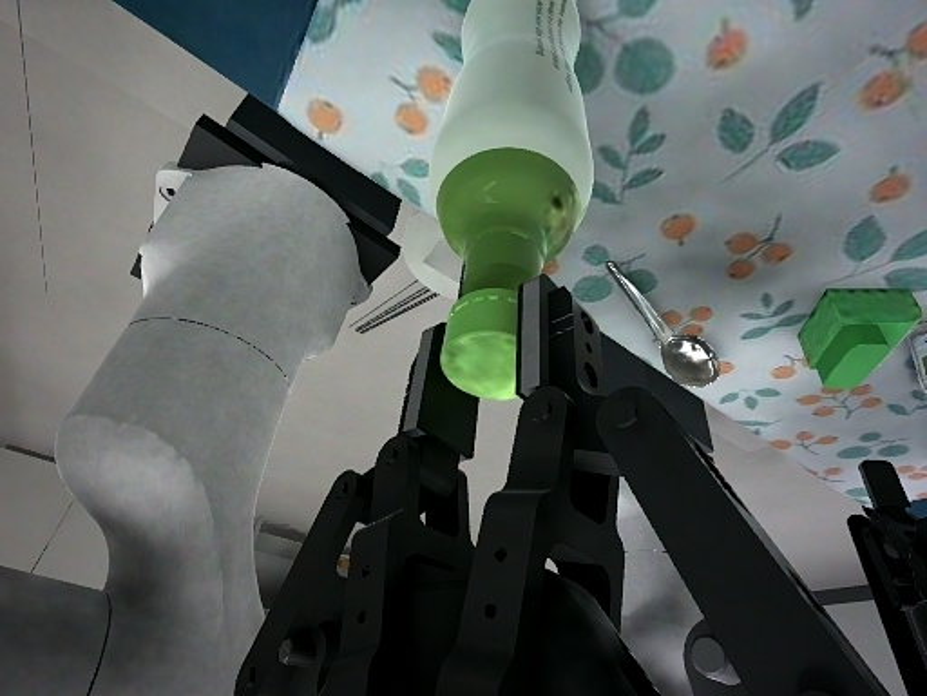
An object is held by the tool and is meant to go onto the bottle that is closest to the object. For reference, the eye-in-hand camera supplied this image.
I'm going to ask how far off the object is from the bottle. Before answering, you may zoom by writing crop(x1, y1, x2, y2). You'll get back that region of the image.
crop(420, 210, 620, 410)
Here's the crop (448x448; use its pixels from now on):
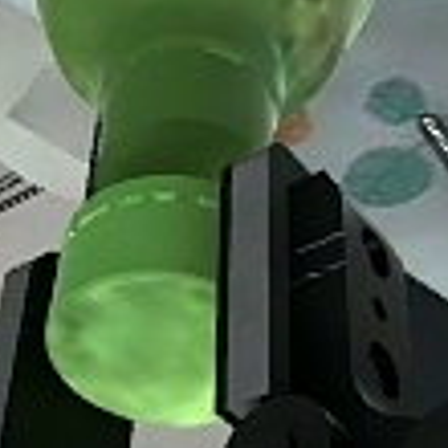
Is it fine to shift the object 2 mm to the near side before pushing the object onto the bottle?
No. That move goes the wrong way. Tilt the object's rear end 2.2° right and 2.8° to the far side, pivoting on its leading end. Move the object 2 mm to the far side. Then push it straight on.
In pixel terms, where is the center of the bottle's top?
(183, 184)
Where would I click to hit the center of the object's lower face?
(176, 260)
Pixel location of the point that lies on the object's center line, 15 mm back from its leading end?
(165, 347)
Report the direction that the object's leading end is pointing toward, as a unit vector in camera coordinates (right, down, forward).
[0.14, -0.75, 0.65]
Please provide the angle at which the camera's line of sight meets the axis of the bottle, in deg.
45.7°
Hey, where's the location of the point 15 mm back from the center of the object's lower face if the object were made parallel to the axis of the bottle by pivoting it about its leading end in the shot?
(169, 351)
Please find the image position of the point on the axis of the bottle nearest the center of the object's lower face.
(176, 269)
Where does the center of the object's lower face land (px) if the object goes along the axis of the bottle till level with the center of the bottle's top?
(184, 174)
